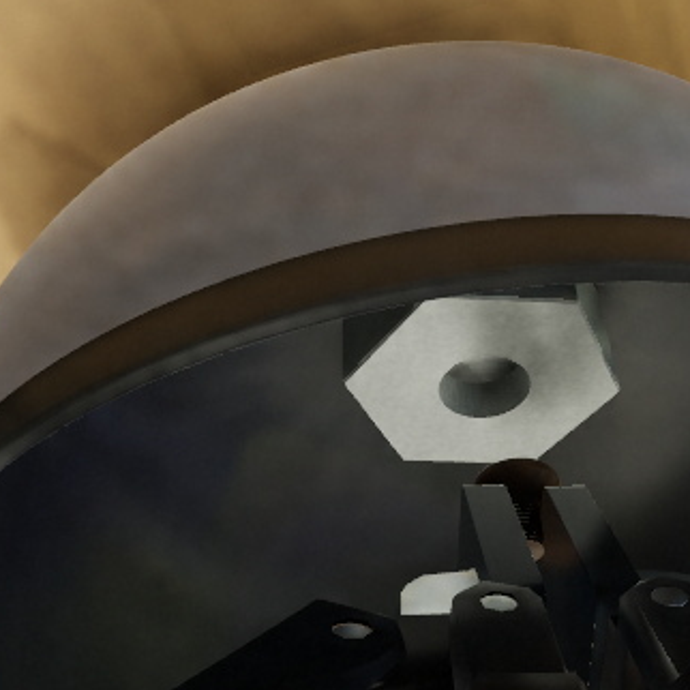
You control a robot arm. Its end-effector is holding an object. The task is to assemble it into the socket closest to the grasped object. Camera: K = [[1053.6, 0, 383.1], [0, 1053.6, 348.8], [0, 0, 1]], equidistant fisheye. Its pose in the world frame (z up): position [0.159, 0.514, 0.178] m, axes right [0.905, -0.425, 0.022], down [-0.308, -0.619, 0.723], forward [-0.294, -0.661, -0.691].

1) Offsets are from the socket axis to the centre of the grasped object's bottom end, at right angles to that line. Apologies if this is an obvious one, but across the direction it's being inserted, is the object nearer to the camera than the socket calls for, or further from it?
further
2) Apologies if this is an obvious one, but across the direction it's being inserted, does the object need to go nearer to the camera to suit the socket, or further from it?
nearer
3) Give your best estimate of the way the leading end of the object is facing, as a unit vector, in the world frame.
[-0.03, -0.06, -1.00]
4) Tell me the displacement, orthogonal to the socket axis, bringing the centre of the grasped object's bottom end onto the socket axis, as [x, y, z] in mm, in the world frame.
[-0.8, 9.0, 0.0]
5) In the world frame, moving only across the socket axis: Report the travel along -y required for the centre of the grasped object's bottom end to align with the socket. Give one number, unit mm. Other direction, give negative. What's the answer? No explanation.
-9.0
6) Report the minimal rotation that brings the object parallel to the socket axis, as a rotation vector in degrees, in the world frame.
[3, -2, 0]
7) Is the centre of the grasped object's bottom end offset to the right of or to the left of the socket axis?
right
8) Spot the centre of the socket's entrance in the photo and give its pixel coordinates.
[484, 388]
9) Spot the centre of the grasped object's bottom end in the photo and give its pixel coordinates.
[515, 486]
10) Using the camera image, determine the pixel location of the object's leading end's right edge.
[559, 480]
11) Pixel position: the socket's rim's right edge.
[530, 382]
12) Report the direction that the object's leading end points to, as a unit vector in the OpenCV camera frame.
[-0.02, -0.67, 0.74]
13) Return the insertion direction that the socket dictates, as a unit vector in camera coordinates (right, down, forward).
[-0.02, -0.72, 0.69]
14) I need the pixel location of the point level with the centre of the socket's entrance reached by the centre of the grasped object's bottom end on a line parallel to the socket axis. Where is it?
[506, 416]
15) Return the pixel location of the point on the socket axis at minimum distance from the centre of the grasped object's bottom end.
[492, 458]
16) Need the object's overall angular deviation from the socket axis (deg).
4
